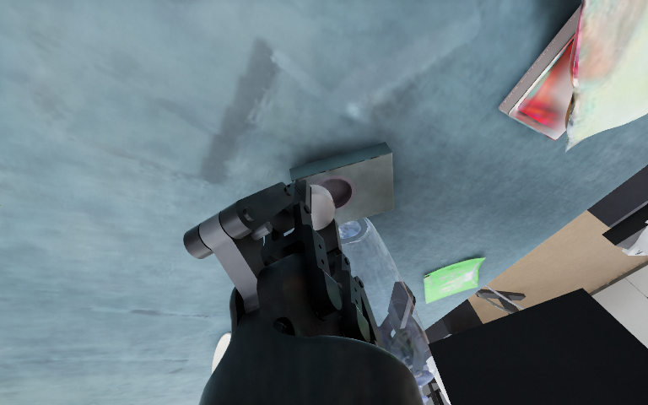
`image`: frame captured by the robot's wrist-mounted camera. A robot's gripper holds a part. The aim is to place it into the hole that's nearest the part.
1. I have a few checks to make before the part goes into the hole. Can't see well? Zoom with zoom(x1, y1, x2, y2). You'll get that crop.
zoom(230, 110, 380, 260)
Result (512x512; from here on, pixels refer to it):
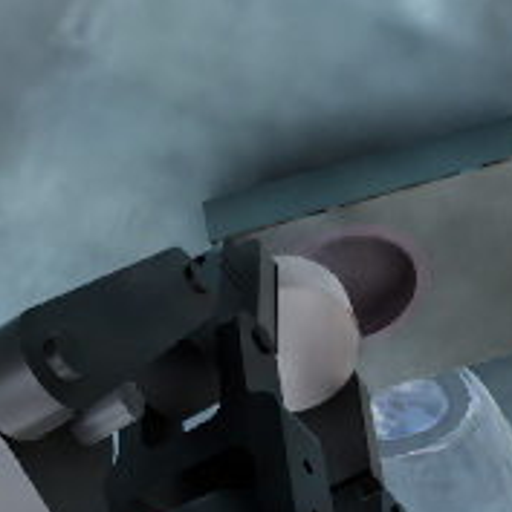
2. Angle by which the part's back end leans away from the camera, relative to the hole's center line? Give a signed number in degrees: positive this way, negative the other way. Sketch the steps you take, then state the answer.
Leading end at (279, 317)
10 mm back along its center line: (284, 338)
If it were straight, that would be at (286, 347)
The difference has a component of 8.3 px toward the camera
At about 3.27 px/mm, that's 8.3 / 3.27 = 2.5 mm
Its back end leans asin(2.5 / 10) = 14° that way, so its leading end points away from the camera
Final answer: -14
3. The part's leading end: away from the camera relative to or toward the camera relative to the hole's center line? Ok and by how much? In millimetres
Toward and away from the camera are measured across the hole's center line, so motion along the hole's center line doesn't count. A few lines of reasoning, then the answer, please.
Leading end at (279, 317), hole at (348, 291)
Gap along the axis ≈ 24.0 mm
Pushed straight in, it lands at (264, 251)
Its miss has a component of 60.5 px toward the camera
Scale that way ≈ 3.0 px/mm
Offset = 60.5 / 3.0 = 20.2 mm
Final answer: 20.2 mm toward
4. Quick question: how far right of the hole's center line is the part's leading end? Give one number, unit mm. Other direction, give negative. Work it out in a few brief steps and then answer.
Leading end at (279, 317), hole at (348, 291)
Gap along the axis ≈ 24.0 mm
Pushed straight in, it lands at (264, 251)
Its miss has a component of 70.6 px left
Scale that way ≈ 4.0 px/mm
Offset = 70.6 / 4.0 = 17.6 mm
Final answer: -17.6
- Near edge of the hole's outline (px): (335, 238)
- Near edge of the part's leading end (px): (260, 255)
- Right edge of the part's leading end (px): (347, 297)
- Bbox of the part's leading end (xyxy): [208, 253, 349, 377]
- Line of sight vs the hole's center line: 43°
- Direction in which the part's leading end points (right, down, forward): [-0.14, -0.46, 0.87]
